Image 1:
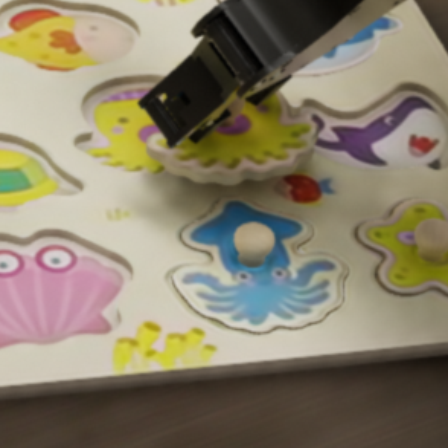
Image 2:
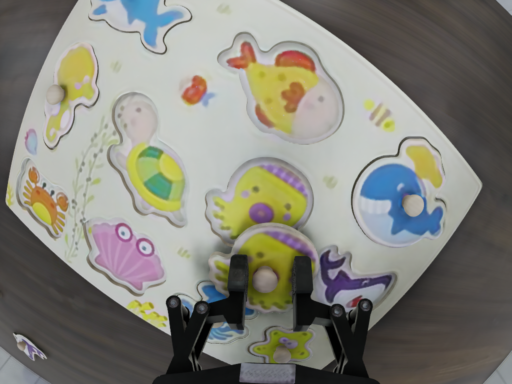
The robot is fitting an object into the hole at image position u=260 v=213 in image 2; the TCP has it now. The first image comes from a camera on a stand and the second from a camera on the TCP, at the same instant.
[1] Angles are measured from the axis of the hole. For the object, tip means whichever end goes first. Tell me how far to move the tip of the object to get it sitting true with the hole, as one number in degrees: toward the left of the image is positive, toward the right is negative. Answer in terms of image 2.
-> 2°
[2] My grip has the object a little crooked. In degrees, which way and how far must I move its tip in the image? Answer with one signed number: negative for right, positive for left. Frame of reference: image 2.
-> 2°
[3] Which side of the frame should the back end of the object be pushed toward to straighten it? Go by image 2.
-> Right
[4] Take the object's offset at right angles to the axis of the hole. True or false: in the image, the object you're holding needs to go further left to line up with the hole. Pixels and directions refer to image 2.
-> True
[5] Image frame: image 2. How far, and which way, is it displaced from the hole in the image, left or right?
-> 1.7 mm right
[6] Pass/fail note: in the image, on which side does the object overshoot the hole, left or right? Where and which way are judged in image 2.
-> Right
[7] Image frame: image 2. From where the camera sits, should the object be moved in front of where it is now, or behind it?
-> in front
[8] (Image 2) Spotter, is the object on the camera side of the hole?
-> No
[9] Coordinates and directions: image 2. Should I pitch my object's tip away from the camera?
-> Yes.
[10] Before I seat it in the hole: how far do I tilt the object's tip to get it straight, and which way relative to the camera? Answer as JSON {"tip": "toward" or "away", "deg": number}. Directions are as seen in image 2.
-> {"tip": "away", "deg": 3}
